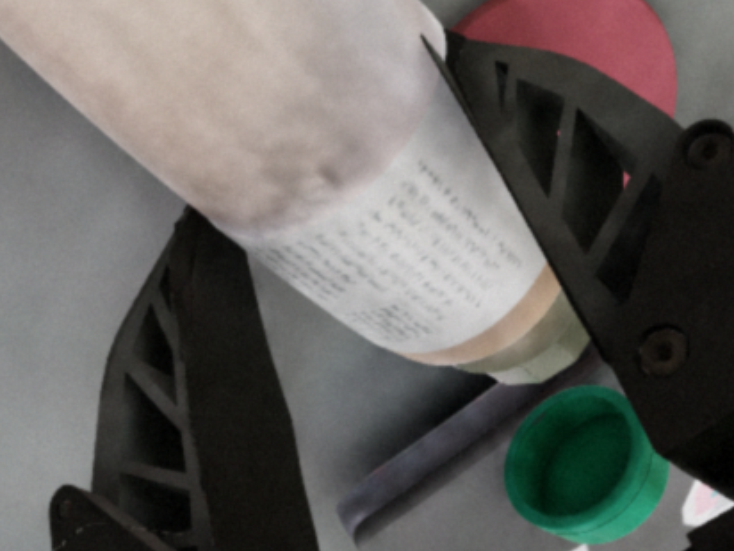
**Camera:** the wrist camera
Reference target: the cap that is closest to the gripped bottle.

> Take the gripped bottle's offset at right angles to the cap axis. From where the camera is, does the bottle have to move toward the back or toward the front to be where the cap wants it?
front
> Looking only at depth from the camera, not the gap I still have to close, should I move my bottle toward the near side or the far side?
Toward the near side.
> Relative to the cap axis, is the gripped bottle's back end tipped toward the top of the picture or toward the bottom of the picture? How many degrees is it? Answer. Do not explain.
1° down
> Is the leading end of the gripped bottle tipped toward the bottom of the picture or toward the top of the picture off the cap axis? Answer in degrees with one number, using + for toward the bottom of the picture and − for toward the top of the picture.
-1
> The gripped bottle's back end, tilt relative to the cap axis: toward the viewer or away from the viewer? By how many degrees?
7° toward
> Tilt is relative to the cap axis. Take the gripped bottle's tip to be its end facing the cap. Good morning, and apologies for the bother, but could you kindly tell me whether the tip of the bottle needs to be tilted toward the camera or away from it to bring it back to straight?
Toward
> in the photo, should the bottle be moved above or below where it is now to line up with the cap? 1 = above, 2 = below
2
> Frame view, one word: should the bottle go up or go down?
down
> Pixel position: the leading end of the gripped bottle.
(532, 317)
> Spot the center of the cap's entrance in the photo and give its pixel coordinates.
(570, 454)
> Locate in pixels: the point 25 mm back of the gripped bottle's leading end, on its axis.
(479, 269)
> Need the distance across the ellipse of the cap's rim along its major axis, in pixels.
133
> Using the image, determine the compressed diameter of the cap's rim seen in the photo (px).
105
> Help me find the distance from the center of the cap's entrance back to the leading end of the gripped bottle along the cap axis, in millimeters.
34.3
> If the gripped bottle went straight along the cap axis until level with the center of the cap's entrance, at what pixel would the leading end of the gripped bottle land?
(601, 378)
